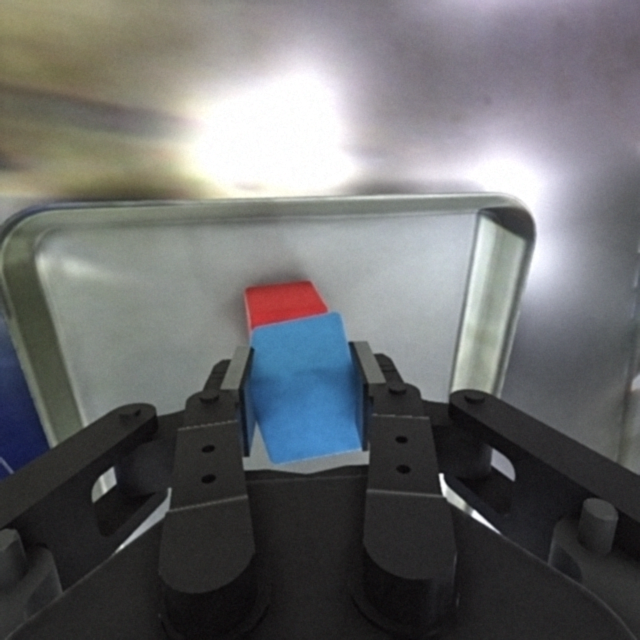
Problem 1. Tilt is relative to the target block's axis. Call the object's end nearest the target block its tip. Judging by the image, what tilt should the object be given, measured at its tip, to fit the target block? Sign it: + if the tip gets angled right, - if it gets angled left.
-11°

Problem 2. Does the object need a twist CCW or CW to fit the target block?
It needs a 10° twist CW.

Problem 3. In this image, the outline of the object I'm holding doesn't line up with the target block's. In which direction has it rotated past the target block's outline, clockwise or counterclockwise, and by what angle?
Counterclockwise, 10°.

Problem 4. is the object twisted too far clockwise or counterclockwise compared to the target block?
counterclockwise

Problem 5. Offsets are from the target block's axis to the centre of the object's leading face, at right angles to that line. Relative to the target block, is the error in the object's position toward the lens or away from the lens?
Toward the lens

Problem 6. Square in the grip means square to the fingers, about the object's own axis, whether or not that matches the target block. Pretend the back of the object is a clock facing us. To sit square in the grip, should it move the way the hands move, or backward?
It should move the way the hands move, 10°.

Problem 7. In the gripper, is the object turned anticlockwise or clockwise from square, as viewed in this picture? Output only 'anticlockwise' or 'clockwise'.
anticlockwise

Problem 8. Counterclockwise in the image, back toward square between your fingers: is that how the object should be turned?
No
